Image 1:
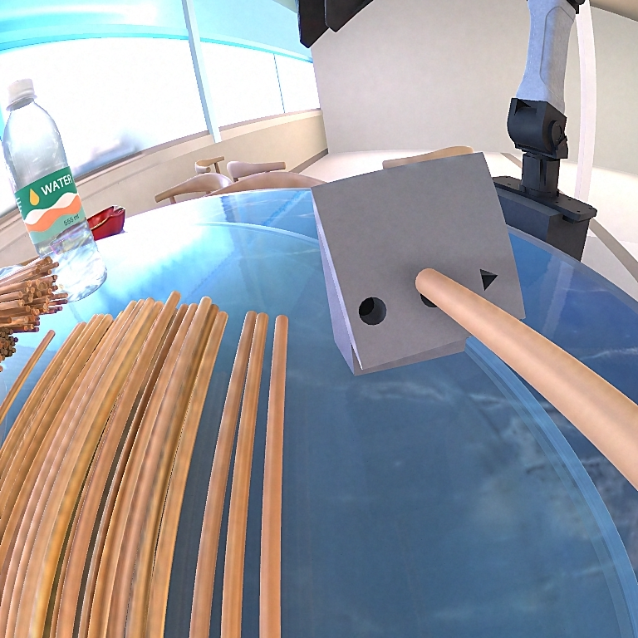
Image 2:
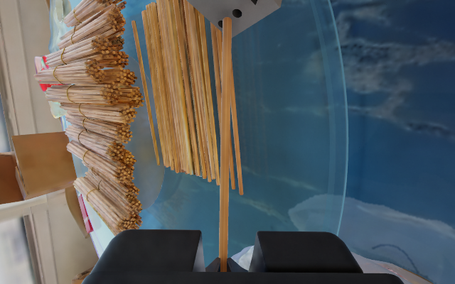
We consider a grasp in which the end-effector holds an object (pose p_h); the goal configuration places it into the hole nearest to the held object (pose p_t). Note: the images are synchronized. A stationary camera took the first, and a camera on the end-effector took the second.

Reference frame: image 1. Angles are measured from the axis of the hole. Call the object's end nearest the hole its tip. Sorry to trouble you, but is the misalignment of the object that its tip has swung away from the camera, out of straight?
No
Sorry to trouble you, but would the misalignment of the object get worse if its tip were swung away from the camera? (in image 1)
No
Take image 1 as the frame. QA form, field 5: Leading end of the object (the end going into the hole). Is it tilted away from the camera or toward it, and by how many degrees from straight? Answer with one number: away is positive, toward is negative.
-7°
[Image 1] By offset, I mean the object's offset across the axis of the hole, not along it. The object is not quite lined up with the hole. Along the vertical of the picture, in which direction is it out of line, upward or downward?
Upward
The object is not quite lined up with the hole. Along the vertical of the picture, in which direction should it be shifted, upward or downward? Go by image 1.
Downward
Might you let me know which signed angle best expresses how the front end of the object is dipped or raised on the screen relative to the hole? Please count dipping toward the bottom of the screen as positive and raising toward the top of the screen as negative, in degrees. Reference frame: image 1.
-13°
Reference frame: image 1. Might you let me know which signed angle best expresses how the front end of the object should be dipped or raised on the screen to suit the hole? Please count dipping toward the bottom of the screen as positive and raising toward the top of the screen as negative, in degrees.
+13°
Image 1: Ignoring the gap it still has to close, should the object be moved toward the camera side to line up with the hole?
No
